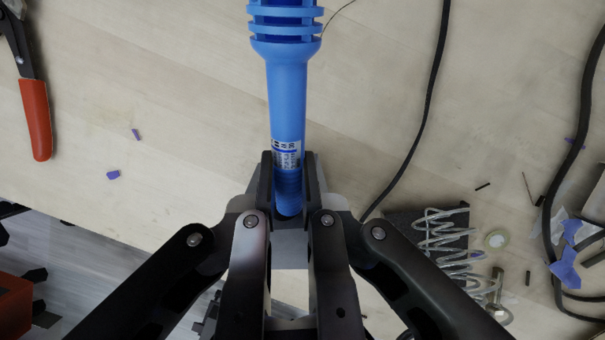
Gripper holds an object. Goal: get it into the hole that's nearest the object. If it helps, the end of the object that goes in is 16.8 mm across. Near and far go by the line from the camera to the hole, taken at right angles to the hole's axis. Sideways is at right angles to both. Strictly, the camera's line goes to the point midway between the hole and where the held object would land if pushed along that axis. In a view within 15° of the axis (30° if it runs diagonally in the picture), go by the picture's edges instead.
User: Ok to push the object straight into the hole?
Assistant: No. Swing the object's rear end 16° to the left and 7° further from the camera, pivoting on its leading end. Shift the object 1.9 mm to the left and 3.2 mm further from the camera. Then push it straight in.
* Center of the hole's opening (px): (286, 207)
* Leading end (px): (289, 206)
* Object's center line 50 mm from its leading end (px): (288, 138)
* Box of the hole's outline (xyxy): [271, 194, 302, 221]
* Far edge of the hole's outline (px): (281, 197)
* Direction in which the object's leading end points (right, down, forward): [-0.03, 0.77, 0.64]
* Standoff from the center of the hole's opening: 3.1 mm
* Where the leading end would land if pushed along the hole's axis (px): (290, 209)
